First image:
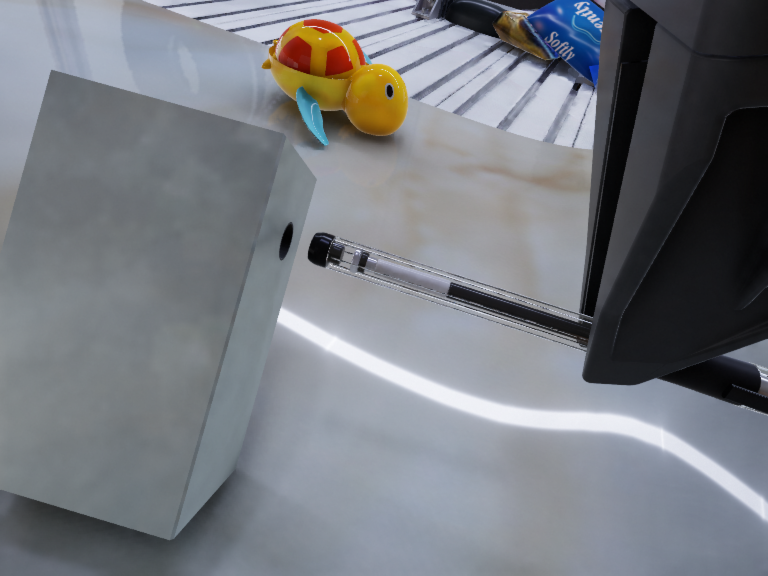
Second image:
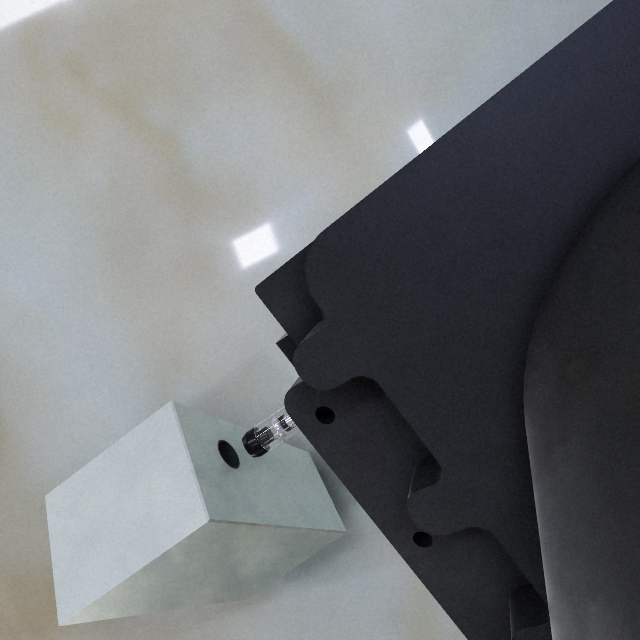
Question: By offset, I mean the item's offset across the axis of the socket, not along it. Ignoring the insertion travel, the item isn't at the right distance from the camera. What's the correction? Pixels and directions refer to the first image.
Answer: Move it farther from the camera.
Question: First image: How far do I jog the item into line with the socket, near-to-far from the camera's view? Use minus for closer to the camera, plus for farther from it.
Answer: +2.5 mm
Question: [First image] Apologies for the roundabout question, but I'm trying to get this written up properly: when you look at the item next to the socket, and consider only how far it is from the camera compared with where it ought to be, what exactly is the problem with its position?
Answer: It's too close to the camera
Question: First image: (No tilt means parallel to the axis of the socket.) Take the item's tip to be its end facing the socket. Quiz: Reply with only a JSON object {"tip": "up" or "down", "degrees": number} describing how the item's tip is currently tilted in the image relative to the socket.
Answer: {"tip": "up", "degrees": 2}
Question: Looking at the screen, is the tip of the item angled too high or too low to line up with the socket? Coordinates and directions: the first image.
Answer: Too high
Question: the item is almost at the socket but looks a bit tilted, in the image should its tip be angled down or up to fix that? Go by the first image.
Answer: its tip should be angled down.
